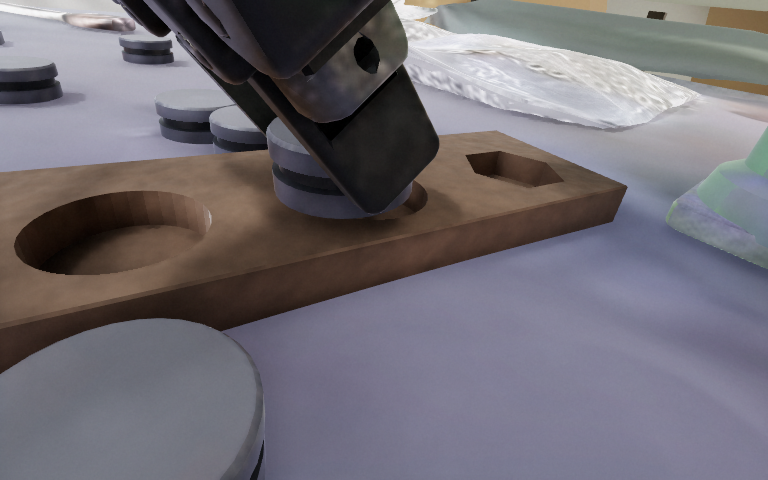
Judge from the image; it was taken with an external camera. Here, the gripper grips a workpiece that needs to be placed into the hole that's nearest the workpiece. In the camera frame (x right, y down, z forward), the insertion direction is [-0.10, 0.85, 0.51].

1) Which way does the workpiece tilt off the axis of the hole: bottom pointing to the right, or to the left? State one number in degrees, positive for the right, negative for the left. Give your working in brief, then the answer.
Bottom at [344, 188]
10 mm back along its center line: [343, 149]
If it were straight, that would be at [346, 149]
The difference has a component of 2.7 px to the left
At about 4.26 px/mm, that's 2.7 / 4.26 = 0.6 mm
Its rear end leans asin(0.6 / 10) = 3° that way, so its bottom points to the right
So: 3
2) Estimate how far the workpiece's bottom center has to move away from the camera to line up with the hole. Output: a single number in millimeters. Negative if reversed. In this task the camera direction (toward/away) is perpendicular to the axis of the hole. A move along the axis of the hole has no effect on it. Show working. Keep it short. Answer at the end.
Bottom at [344, 188], hole at [365, 189]
Gap along the axis ≈ 4.4 mm
Pushed straight in, it lands at [343, 204]
Its miss has a component of 16.2 px nearer to the camera
Scale that way ≈ 1.62 px/mm
Offset = 16.2 / 1.62 = 10.0 mm
So: 10.0
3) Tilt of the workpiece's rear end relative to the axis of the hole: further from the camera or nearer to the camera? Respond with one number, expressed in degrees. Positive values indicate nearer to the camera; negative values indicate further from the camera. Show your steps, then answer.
If it were straight, the workpiece would be seen about 66° from end-on
It's seen about 64° from end-on
Its rear end leans 66 - 64 = 2° nearer to the camera, so its bottom points further from the camera
So: 2
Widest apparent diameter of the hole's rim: 127 px
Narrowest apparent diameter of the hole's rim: 52 px
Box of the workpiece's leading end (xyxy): [275, 161, 411, 222]
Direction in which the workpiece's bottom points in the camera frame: [-0.04, 0.84, 0.55]
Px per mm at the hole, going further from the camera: 1.5
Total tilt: 4°
